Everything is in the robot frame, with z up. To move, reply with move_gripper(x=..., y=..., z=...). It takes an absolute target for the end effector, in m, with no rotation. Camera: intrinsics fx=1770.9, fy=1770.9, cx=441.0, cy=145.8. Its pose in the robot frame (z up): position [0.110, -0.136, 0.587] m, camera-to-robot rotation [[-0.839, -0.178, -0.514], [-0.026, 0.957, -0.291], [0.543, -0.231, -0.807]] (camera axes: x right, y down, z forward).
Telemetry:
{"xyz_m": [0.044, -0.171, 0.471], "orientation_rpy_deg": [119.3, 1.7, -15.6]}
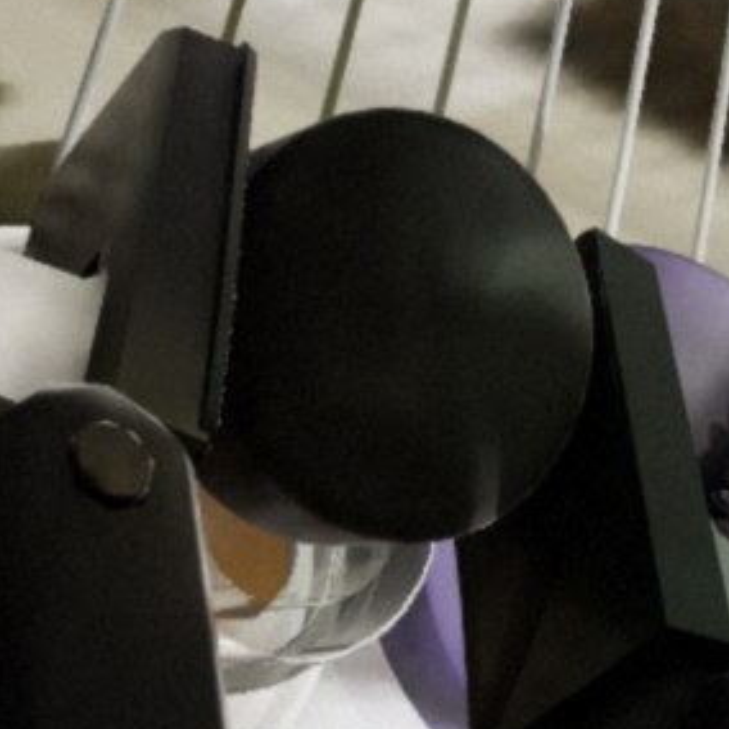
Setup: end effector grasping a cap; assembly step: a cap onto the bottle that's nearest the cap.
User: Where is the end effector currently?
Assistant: [0.044, -0.171, 0.471]
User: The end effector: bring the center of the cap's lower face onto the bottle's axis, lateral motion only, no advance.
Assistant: move_gripper(x=0.040, y=-0.160, z=0.471)
